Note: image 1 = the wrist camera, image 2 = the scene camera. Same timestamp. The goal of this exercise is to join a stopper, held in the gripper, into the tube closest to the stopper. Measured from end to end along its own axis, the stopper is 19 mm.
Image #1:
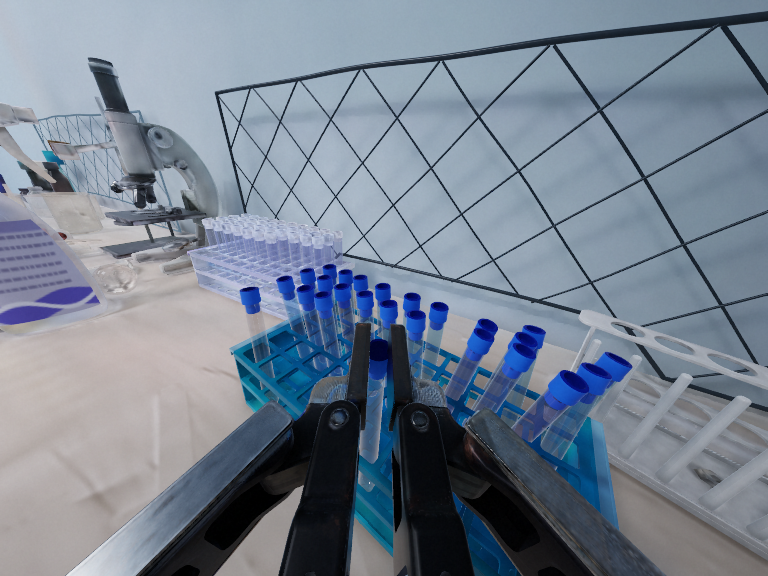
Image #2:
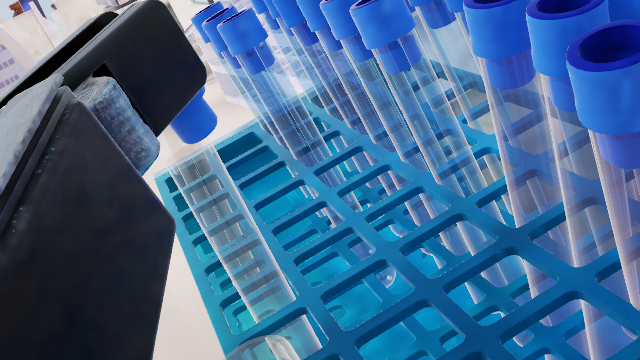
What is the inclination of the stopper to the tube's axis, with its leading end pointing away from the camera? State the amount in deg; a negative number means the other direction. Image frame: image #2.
6.9

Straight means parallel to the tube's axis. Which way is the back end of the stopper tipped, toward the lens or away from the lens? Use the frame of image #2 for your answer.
Toward the lens

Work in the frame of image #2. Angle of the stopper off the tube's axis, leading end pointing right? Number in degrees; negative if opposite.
9.0

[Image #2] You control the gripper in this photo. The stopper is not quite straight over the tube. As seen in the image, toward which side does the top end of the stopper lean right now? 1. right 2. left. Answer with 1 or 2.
2

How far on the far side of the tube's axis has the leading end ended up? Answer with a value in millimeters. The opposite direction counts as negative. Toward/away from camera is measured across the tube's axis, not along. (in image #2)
2
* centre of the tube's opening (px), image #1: (372, 382)
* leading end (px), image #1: (376, 372)
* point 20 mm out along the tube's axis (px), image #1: (374, 352)
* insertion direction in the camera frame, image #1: [-0.06, 0.89, 0.45]
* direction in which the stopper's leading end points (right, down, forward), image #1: [-0.06, 0.79, 0.61]
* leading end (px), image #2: (201, 131)
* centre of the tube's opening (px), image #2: (187, 152)
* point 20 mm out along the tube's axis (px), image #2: (144, 75)
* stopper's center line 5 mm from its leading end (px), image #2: (189, 115)
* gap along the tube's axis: 2 mm
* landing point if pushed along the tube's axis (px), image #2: (206, 139)
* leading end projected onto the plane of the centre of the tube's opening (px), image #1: (376, 375)
